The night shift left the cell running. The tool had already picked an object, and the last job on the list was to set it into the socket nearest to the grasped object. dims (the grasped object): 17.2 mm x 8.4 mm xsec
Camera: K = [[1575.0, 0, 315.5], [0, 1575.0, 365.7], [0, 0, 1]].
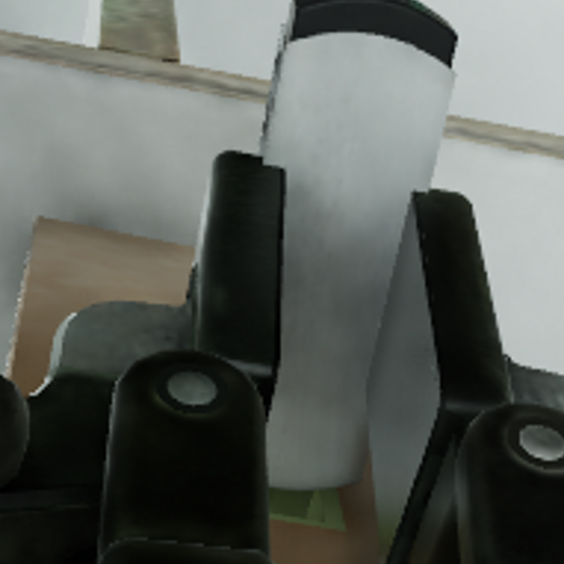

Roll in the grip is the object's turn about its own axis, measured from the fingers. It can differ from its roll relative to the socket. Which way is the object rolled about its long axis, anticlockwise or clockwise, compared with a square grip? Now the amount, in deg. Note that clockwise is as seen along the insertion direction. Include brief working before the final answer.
Across its leading end, its midline runs from (246, 479) to (309, 487)
Square in the fingers, that would run from (246, 479) to (309, 488)
So it's rolled about 1° anticlockwise
Final answer: Anticlockwise, 1°
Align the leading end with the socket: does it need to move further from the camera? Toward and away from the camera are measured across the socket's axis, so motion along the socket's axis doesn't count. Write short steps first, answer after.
Leading end at (278, 483), socket at (241, 487)
Gap along the axis ≈ 0.4 mm
Pushed straight in, it lands at (277, 486)
Its miss has a component of 9.5 px further from the camera
Scale that way ≈ 4.21 px/mm
Offset = 9.5 / 4.21 = 2.3 mm
Final answer: No
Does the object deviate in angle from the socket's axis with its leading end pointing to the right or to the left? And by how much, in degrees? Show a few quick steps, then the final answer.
Leading end at (278, 483)
50 mm back along its center line: (369, 51)
If it were straight, that would be at (394, 58)
The difference has a component of 26.6 px to the left
At about 9.94 px/mm, that's 26.6 / 9.94 = 2.7 mm
Its rear end leans asin(2.7 / 50) = 3° that way, so its leading end points to the right
Final answer: Right, 3°
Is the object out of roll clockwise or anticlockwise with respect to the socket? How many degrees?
Clockwise, 1°
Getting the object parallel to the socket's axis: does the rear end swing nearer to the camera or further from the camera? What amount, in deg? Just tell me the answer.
0°
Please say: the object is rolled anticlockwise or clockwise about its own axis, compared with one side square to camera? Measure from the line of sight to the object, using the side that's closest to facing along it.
Anticlockwise
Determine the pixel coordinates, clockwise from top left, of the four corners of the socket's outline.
(161, 453), (316, 480), (325, 522), (161, 494)
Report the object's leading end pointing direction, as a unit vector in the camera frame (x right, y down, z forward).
[-0.19, 0.90, 0.39]
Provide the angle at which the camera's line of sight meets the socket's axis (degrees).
62°
